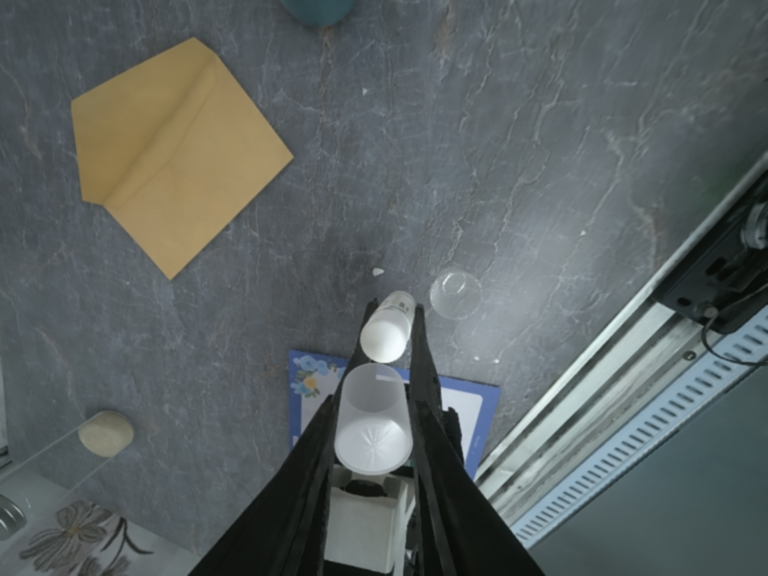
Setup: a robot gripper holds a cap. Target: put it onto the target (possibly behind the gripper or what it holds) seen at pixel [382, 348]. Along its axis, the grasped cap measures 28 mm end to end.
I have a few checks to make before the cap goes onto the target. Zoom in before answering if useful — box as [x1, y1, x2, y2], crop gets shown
[260, 310, 430, 480]
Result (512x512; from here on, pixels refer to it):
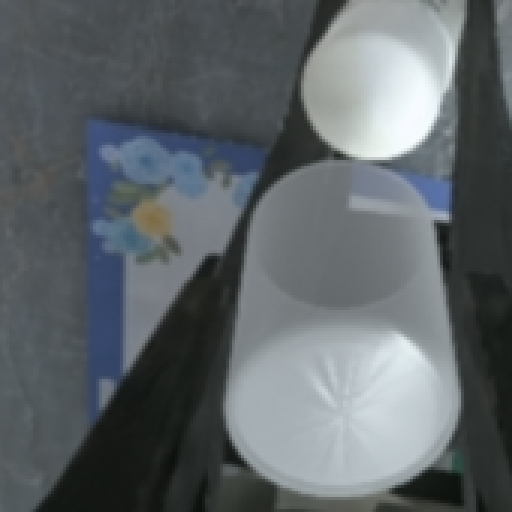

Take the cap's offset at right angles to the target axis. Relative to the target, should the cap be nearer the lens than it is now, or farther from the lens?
Nearer

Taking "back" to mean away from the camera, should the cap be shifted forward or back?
forward

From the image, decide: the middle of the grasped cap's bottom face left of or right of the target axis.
right

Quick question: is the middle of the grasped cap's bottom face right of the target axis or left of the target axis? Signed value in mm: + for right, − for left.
1.4

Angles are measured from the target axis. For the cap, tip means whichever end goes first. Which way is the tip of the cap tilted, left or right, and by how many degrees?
Left, 11 degrees

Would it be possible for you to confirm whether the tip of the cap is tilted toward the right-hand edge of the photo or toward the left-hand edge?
It is tilted toward the left-hand edge.

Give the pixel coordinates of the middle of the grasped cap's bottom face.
(342, 238)

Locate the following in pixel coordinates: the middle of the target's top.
(368, 117)

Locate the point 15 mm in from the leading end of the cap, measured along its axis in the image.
(342, 322)

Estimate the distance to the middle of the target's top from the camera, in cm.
13.6 cm

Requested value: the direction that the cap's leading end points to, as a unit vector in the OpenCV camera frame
[-0.04, -0.32, 0.95]

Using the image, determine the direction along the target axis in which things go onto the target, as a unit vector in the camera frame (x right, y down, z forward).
[0.16, -0.31, 0.94]

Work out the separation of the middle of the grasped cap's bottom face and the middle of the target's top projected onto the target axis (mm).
22.8

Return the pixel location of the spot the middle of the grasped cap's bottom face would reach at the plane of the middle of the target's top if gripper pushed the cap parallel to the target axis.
(369, 146)

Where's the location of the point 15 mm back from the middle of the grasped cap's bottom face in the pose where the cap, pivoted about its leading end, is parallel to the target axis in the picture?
(317, 320)
